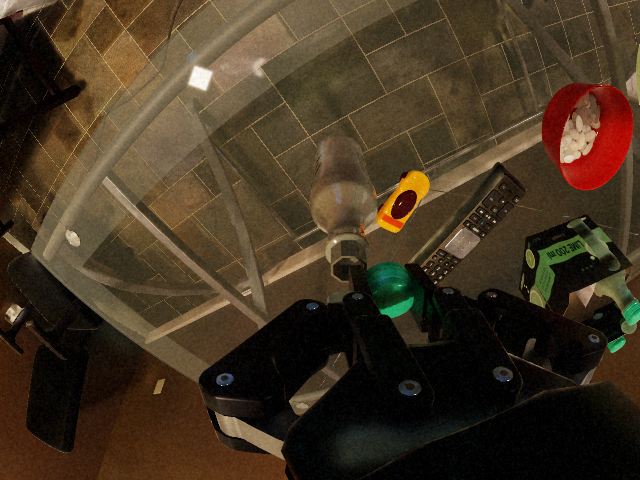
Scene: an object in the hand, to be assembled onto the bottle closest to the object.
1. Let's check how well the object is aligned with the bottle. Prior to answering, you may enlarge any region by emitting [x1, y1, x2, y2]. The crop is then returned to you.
[290, 210, 450, 370]
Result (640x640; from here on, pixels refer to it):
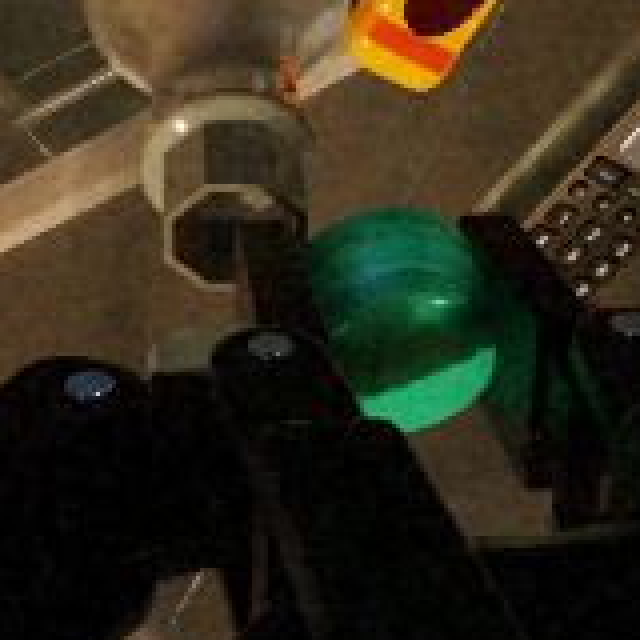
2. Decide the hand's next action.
Move the object 19 mm to the left and 4 mm nearer to the camera. Then slide it straight on.
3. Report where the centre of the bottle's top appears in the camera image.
(235, 239)
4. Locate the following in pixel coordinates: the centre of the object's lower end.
(380, 279)
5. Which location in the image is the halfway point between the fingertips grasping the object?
(371, 279)
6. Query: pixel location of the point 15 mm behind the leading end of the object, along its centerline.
(398, 362)
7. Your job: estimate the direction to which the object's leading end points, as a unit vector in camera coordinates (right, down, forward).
[0.01, -0.59, 0.81]
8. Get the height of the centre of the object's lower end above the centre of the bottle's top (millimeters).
7 mm
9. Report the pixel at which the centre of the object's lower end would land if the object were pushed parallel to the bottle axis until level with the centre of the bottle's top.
(373, 245)
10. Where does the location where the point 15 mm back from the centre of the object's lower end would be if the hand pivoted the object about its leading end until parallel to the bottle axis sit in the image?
(395, 364)
